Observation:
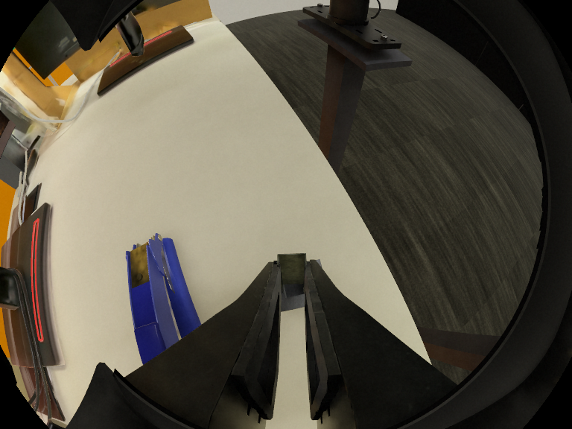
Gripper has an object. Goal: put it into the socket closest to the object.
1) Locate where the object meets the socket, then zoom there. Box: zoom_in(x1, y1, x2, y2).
zoom_in(240, 240, 340, 340)
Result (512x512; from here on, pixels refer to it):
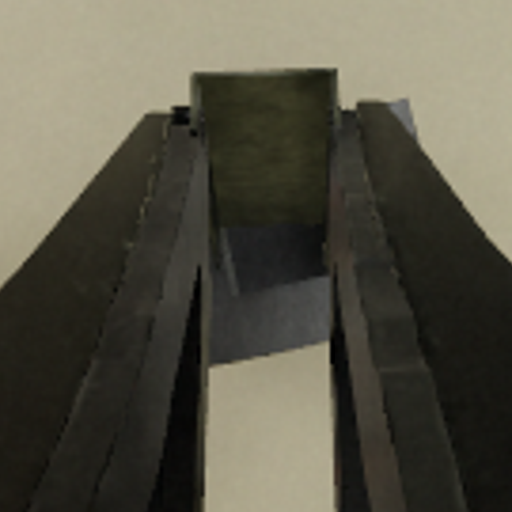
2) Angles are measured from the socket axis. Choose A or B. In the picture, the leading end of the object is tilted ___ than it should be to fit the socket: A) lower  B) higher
A
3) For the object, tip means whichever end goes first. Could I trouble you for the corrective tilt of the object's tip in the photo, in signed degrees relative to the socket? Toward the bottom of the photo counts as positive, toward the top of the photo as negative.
-18°
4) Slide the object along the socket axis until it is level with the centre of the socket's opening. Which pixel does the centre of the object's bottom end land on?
(273, 246)
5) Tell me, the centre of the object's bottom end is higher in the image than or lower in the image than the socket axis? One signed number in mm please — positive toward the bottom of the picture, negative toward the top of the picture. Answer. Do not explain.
0.5
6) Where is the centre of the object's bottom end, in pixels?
(272, 245)
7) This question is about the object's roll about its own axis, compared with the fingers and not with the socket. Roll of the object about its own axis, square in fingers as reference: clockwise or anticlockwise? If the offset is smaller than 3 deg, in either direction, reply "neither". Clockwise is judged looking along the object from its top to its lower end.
neither
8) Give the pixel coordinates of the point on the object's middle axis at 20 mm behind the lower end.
(268, 169)
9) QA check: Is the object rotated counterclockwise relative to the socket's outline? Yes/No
No
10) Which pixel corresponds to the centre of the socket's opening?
(292, 242)
